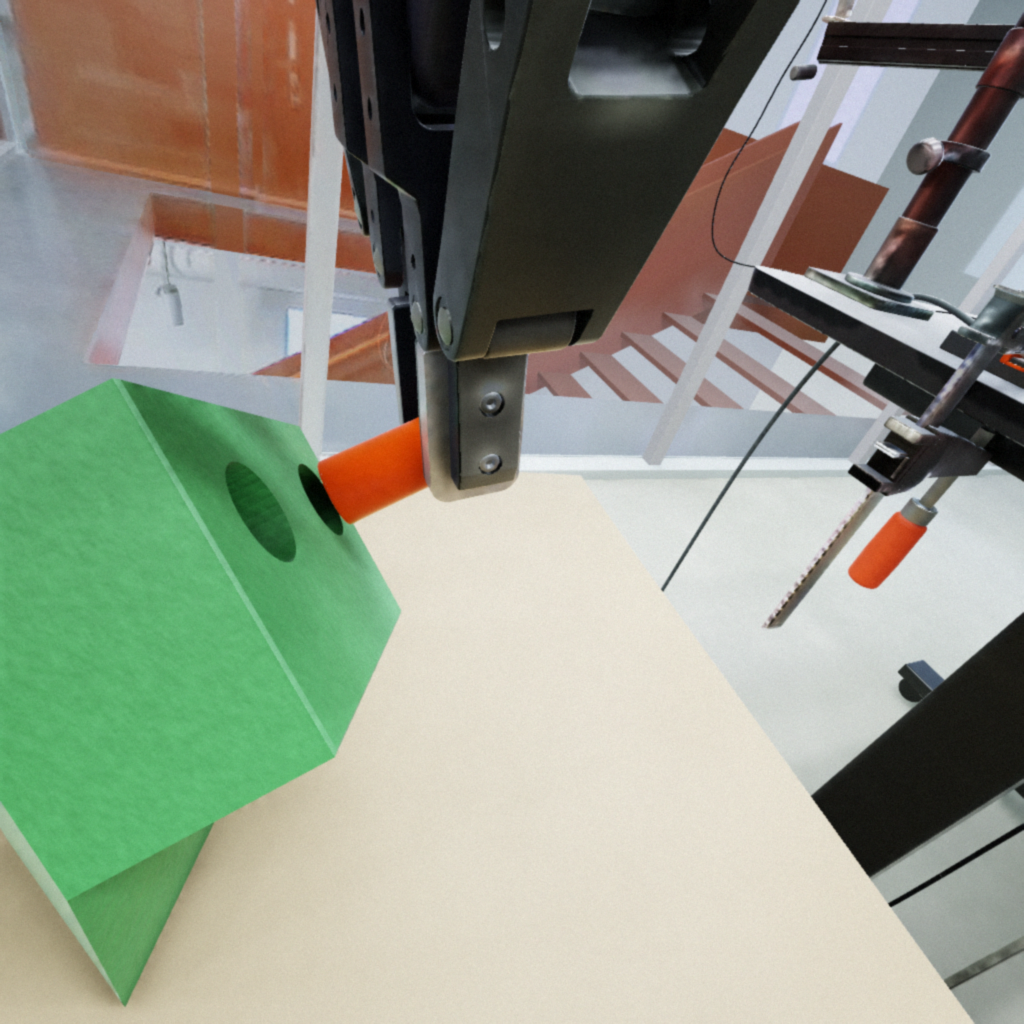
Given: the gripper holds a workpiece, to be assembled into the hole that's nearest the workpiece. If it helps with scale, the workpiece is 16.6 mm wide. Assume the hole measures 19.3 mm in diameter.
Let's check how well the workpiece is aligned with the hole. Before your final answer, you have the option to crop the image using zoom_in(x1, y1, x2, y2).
zoom_in(260, 420, 430, 590)
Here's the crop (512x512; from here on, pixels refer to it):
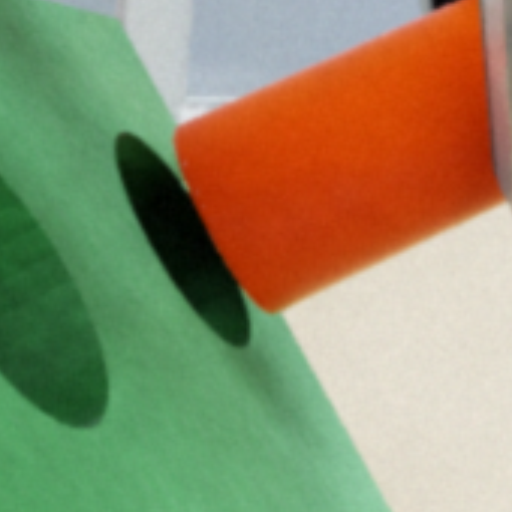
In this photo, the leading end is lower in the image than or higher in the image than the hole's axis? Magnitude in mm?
lower, 0.1 mm
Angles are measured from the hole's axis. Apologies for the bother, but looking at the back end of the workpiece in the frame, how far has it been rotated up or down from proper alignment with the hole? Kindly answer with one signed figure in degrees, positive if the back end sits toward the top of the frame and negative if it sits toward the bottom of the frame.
-2°
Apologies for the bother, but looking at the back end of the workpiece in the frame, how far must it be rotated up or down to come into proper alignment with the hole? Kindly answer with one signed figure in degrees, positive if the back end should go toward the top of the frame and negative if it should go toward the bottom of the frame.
+2°
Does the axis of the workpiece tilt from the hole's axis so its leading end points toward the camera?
yes
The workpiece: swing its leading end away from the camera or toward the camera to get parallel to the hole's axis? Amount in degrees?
away, 3°
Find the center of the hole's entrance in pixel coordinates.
(185, 240)
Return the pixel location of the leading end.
(222, 222)
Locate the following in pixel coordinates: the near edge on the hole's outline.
(156, 255)
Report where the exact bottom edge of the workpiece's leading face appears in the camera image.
(271, 316)
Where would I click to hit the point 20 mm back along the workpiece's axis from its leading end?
(452, 115)
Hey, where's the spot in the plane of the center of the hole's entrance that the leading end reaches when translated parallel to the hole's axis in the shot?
(186, 241)
